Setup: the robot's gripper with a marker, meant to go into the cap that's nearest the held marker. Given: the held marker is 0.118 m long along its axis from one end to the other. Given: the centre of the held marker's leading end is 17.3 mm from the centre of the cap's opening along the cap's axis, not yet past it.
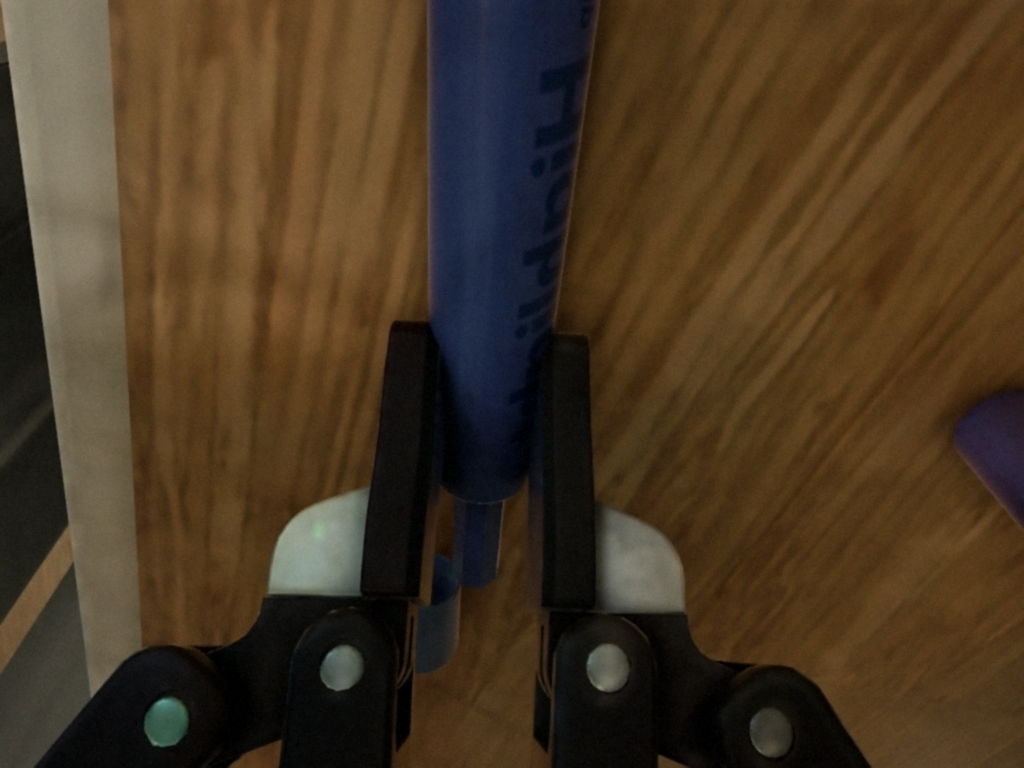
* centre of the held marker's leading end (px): (475, 568)
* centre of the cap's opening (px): (427, 578)
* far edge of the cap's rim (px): (431, 554)
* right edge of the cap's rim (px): (457, 583)
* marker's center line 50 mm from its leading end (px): (489, 354)
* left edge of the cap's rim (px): (396, 574)
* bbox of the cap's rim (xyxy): [396, 554, 457, 605]
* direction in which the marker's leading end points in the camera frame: [-0.08, 0.80, 0.60]
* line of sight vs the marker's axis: 37.6°
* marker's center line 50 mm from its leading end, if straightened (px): (516, 357)
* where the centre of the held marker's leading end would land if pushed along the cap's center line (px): (465, 620)

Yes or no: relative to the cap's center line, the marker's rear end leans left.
yes

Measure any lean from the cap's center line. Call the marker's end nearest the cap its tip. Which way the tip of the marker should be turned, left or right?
It should be turned to the left.

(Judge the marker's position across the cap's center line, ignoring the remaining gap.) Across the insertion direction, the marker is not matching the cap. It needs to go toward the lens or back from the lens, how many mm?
Back from the lens, 8.9 mm.

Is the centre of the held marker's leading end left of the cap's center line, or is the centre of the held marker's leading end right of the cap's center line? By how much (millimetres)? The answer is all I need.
right, 9.4 mm
